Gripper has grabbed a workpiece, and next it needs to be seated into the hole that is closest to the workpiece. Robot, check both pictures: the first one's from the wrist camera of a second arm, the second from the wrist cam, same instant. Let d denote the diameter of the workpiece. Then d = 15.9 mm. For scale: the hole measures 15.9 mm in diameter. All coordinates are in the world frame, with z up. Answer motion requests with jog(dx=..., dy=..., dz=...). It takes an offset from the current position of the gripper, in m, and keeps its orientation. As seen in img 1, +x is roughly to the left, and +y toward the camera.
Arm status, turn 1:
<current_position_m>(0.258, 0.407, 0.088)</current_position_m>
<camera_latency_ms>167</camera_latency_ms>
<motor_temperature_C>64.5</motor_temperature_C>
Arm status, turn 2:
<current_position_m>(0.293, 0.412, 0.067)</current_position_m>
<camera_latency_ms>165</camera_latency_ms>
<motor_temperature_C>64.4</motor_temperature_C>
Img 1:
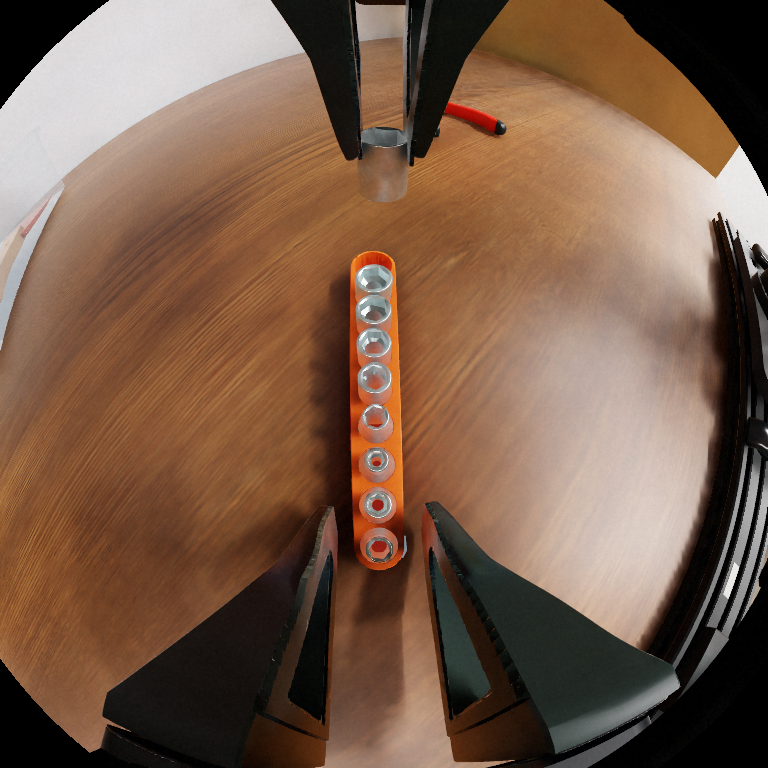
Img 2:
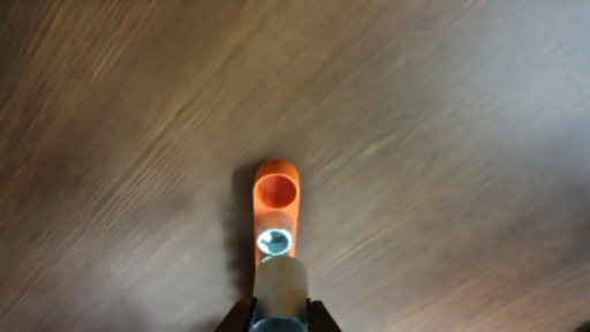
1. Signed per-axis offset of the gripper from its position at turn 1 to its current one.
(0.035, 0.005, -0.021)
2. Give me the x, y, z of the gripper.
(0.293, 0.412, 0.067)
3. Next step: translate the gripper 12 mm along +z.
jog(dx=0.000, dy=0.000, dz=0.012)
